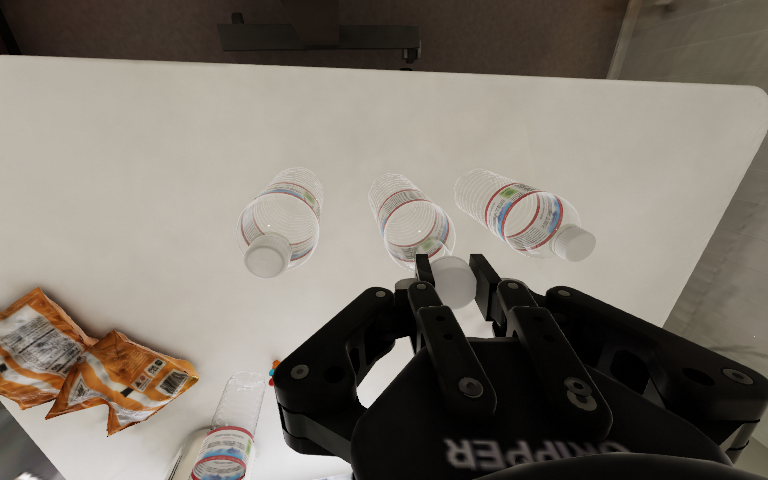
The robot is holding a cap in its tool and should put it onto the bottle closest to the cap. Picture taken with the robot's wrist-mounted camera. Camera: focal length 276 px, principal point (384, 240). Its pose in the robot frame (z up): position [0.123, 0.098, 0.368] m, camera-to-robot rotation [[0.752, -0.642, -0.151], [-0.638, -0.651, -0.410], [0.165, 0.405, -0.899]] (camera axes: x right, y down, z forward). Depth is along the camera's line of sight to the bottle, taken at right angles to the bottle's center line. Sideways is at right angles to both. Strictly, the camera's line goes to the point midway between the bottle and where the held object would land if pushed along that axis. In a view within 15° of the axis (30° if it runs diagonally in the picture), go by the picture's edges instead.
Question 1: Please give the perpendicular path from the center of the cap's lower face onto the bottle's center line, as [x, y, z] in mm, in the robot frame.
[-1.6, -14.9, 0.0]

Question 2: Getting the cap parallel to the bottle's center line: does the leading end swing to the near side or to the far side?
near side

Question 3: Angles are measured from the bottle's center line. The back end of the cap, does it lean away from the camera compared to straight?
No

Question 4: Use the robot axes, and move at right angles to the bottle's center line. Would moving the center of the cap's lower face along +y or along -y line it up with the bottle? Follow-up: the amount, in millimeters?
-y, 15 mm

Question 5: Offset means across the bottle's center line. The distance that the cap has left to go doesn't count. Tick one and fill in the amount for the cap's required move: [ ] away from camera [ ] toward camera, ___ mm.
Away from camera, 15 mm

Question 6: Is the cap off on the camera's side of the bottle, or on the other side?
the camera's side

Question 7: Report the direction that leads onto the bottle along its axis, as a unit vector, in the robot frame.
[0.00, 0.00, -1.00]
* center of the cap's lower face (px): (447, 277)
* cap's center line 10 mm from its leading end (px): (451, 285)
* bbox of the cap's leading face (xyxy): [424, 255, 471, 297]
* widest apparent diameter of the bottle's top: 37 px
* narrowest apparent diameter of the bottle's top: 31 px
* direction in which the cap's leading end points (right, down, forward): [0.04, -0.33, 0.94]
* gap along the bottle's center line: 54 mm
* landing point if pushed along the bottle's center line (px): (421, 240)
